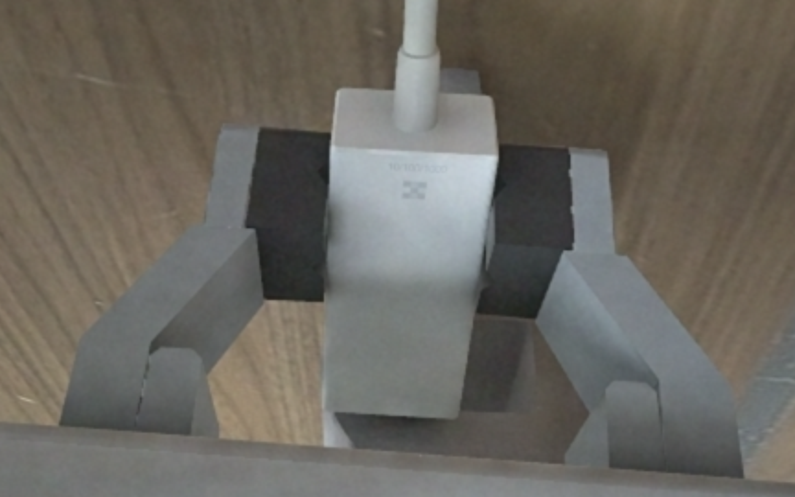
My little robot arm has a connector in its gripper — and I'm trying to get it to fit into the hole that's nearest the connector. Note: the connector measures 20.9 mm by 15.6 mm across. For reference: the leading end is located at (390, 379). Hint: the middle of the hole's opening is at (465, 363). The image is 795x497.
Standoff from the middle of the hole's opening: 2.8 mm
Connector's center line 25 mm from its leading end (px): (400, 262)
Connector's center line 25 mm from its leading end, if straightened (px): (397, 292)
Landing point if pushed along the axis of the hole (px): (390, 387)
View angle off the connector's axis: 41.1°

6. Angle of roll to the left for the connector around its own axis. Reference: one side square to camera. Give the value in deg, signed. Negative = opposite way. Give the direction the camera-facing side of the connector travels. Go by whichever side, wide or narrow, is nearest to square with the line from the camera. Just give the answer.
-2.3

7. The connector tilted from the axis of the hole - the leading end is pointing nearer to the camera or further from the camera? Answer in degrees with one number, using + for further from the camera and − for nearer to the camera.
-12.7

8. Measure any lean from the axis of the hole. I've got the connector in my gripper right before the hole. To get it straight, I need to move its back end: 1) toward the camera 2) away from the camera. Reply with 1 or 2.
1

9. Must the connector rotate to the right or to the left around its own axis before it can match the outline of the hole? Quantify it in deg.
1.0° right

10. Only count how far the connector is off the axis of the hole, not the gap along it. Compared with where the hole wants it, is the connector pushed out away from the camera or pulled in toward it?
Pulled in

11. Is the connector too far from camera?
No
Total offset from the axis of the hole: 13.3 mm
